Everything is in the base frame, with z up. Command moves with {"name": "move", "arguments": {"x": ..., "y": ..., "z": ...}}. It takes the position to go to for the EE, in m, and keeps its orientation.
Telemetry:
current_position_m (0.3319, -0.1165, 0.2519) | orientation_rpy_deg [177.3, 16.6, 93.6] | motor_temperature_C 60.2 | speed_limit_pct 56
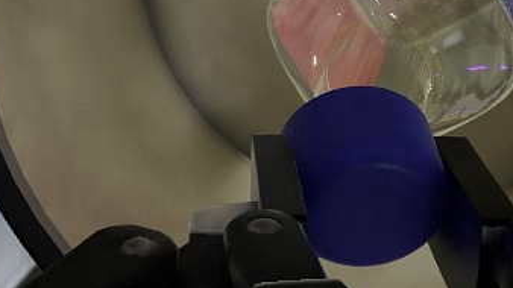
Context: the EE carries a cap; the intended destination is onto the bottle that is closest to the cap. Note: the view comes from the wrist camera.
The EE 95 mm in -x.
{"name": "move", "arguments": {"x": 0.2369, "y": -0.1165, "z": 0.2519}}
